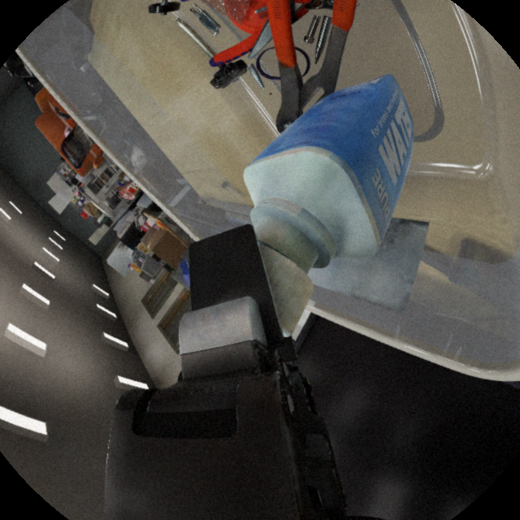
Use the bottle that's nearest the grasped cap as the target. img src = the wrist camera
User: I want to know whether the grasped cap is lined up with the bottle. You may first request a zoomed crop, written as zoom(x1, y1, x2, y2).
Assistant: zoom(200, 190, 350, 340)
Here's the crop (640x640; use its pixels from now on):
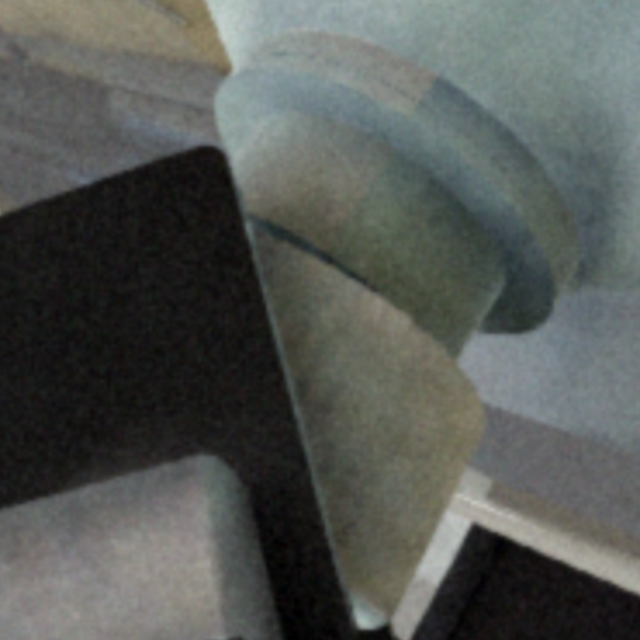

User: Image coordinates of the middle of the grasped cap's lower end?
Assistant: (284, 336)

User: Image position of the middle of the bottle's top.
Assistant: (312, 304)

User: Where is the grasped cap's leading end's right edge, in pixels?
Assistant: (470, 441)

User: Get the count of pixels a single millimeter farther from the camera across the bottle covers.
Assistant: 3.1

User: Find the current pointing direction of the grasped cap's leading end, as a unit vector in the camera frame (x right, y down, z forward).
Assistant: [0.47, -0.82, 0.33]

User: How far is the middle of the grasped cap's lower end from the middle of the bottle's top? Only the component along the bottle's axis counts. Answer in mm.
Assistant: 3.5 mm

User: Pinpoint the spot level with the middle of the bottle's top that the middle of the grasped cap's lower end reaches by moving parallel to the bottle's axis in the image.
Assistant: (305, 306)

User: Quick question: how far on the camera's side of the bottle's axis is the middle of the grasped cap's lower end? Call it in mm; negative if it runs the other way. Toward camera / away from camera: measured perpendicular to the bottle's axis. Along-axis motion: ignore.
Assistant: -1.7

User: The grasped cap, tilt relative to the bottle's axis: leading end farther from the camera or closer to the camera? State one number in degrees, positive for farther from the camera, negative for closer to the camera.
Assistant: 4.4

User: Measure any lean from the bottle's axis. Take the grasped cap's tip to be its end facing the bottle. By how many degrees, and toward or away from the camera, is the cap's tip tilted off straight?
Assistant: 4.4 degrees, away from the camera.

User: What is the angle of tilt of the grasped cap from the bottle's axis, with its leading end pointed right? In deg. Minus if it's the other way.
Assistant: -6.4

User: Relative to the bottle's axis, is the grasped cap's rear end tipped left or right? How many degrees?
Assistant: Right, 6.4°
